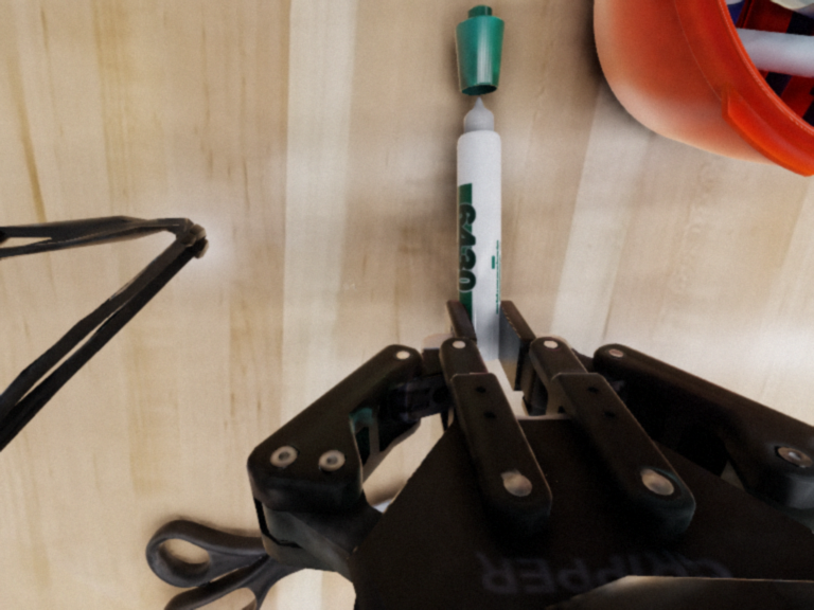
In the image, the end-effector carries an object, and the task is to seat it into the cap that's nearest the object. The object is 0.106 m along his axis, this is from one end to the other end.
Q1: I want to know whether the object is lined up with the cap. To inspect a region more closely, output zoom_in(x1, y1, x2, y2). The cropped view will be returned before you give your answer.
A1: zoom_in(350, 30, 540, 220)
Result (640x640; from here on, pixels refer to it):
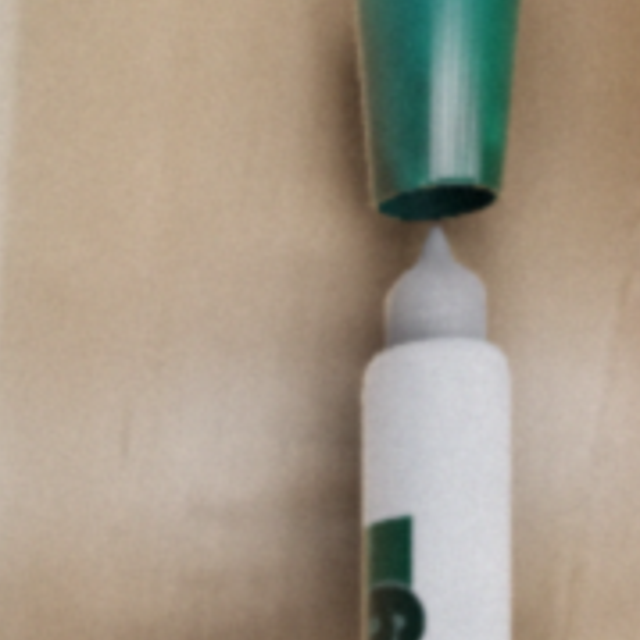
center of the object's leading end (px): [435, 228]
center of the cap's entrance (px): [436, 203]
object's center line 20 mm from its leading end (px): [435, 403]
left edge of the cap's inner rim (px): [377, 208]
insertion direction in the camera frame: [-0.04, -0.97, -0.25]
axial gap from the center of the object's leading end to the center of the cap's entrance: 3.2 mm
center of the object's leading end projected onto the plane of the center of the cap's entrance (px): [435, 199]

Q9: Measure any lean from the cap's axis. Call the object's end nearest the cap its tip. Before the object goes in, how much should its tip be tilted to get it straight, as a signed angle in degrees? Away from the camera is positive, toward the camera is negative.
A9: -8°

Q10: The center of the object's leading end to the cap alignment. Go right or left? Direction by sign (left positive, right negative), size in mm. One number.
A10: -0.1

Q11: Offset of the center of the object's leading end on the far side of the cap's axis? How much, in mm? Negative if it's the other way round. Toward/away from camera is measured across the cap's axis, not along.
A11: -1.8
